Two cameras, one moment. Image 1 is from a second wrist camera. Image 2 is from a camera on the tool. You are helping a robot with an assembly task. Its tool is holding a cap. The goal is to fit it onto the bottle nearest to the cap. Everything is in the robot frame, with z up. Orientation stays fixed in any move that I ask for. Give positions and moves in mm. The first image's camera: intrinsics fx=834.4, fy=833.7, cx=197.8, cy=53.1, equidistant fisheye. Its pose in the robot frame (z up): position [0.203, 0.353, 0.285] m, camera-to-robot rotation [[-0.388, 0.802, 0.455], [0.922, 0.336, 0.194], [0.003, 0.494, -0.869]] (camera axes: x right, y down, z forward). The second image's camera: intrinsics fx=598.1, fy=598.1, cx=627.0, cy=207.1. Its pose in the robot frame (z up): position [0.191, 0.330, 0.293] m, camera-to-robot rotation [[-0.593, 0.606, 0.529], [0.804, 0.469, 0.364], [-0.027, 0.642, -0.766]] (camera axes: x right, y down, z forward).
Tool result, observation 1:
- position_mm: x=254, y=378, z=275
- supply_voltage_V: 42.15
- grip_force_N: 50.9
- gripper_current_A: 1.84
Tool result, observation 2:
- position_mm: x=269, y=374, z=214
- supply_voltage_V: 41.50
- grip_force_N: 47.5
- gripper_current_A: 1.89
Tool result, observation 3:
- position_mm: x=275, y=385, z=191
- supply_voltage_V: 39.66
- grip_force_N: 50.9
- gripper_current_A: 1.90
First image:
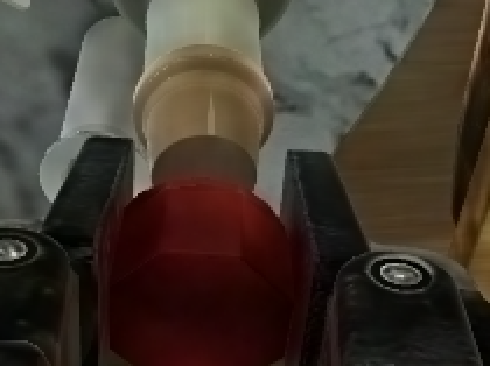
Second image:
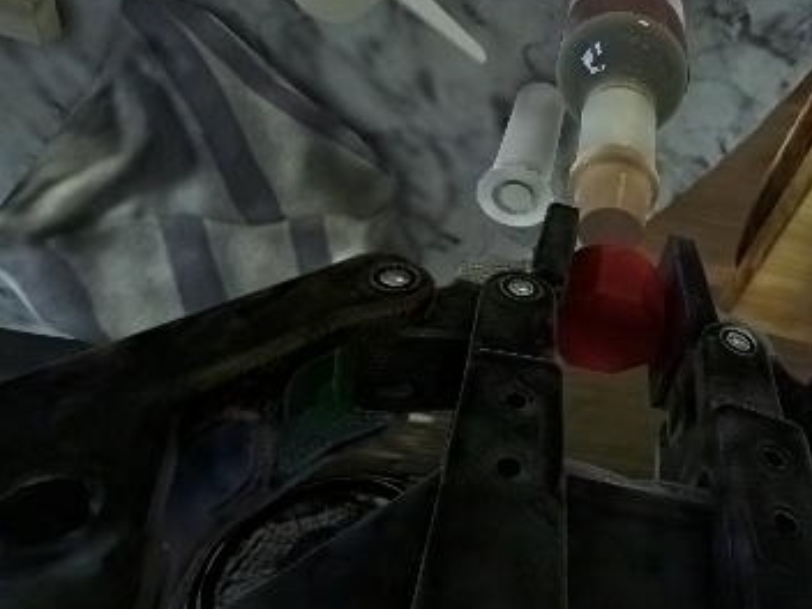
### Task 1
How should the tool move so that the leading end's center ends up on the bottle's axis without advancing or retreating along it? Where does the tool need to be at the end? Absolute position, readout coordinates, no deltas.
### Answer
x=283, y=389, z=191
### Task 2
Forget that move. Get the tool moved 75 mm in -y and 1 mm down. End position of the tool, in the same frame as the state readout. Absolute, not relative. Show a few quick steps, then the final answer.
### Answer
Now at x=275, y=385, z=191
Move by x=0, y=-75, z=-1
x: 275 + 0 = 275
y: 385 - 75 = 310
z: 191 - 1 = 190
=> x=275, y=310, z=190
